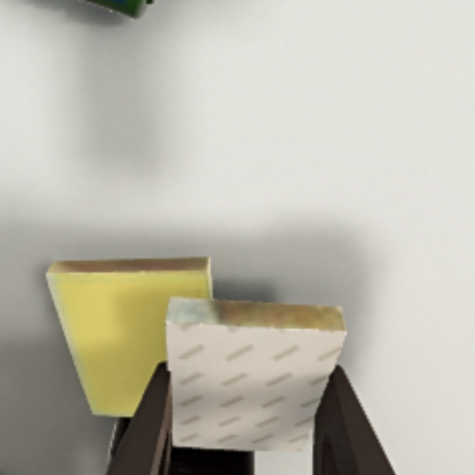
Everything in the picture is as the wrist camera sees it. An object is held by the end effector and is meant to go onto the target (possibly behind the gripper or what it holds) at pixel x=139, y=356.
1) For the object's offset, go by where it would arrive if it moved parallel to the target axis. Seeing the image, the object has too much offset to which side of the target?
The right
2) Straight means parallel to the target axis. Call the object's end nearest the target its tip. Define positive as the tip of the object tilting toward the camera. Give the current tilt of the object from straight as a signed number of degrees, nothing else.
6
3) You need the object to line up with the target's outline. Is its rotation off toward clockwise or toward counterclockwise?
It's off toward clockwise.
